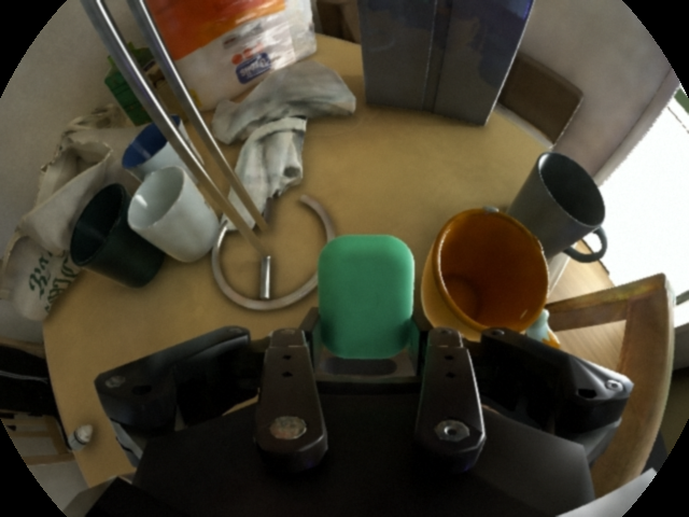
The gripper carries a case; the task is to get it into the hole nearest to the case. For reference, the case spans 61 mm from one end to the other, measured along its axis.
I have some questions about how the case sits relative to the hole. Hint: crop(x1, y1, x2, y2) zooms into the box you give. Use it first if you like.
crop(220, 190, 510, 480)
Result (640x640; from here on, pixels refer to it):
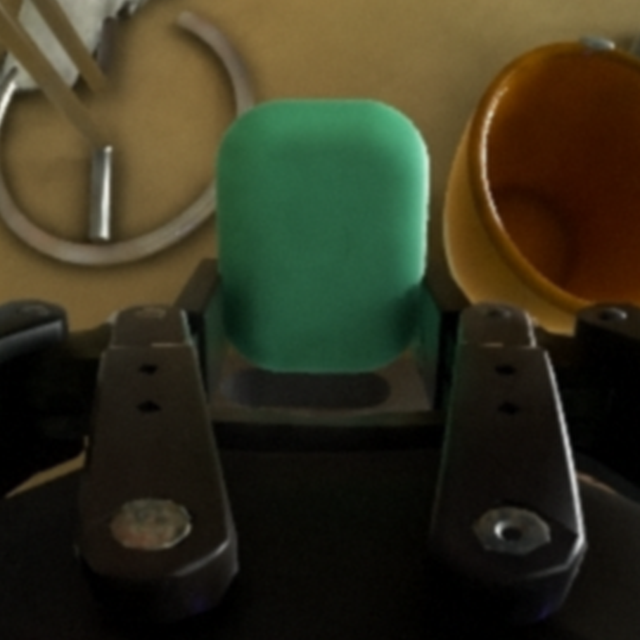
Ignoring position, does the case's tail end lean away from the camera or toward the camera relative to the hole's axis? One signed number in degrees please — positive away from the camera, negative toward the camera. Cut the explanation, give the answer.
-2.5
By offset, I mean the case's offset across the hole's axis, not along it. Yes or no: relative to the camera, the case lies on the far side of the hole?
No
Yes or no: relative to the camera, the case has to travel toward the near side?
No
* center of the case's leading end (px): [319, 366]
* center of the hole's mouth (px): [305, 387]
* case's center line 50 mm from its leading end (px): [322, 149]
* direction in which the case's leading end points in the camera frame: [0.01, 0.99, 0.11]
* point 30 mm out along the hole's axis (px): [307, 288]
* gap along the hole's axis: 18.8 mm
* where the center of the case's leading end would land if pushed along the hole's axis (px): [317, 434]
